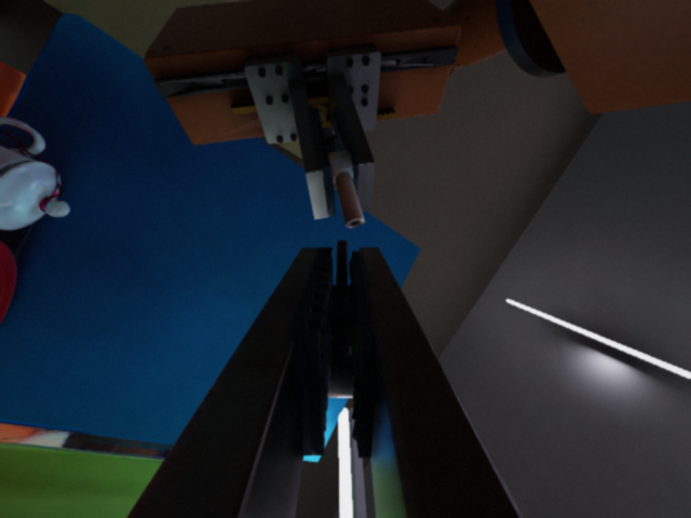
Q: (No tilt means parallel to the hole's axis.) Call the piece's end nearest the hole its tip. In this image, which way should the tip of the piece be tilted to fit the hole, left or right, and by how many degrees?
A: Left, 11 degrees
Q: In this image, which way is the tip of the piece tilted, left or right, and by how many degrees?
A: Right, 11 degrees
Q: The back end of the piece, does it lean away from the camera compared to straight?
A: No
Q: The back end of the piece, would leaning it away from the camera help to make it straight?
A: Yes
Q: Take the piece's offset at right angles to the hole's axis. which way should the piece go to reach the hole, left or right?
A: right
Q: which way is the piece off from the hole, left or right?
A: left
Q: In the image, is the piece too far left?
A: Yes
